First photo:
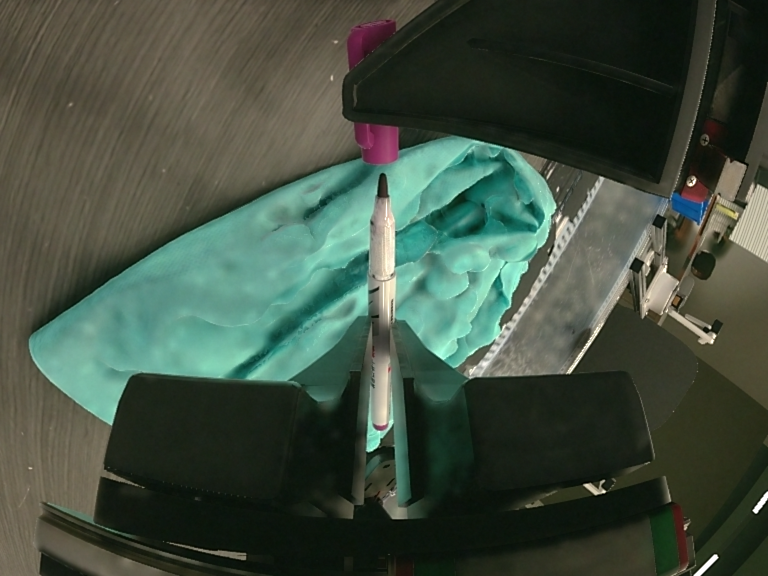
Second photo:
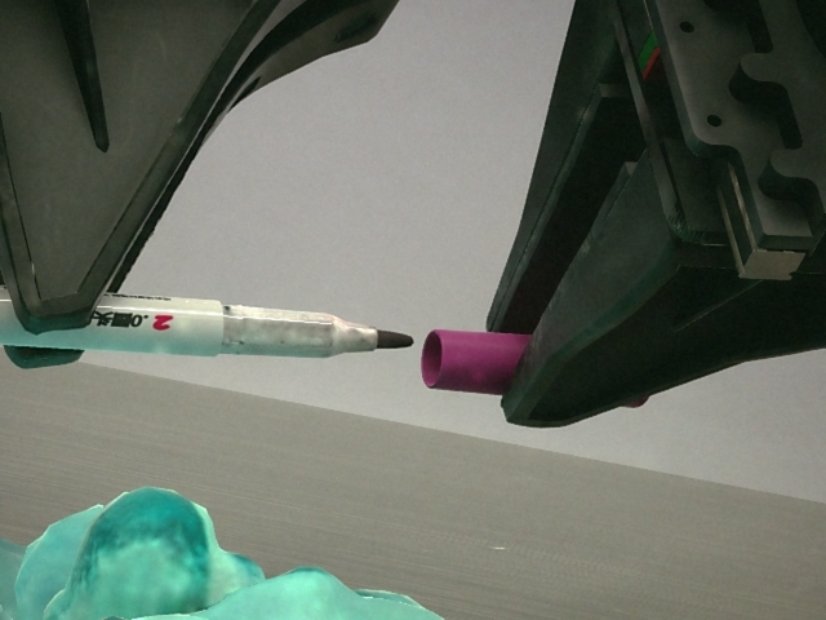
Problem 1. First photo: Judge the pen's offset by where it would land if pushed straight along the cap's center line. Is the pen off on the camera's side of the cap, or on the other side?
the camera's side

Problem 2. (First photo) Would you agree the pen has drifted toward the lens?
Yes

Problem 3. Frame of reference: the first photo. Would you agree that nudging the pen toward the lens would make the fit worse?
Yes

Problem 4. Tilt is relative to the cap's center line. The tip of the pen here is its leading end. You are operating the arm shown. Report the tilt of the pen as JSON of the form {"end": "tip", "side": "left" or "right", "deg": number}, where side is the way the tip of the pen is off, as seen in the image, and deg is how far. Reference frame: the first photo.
{"end": "tip", "side": "right", "deg": 3.1}

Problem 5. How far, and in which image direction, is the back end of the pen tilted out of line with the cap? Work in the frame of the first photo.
3.1° to the left
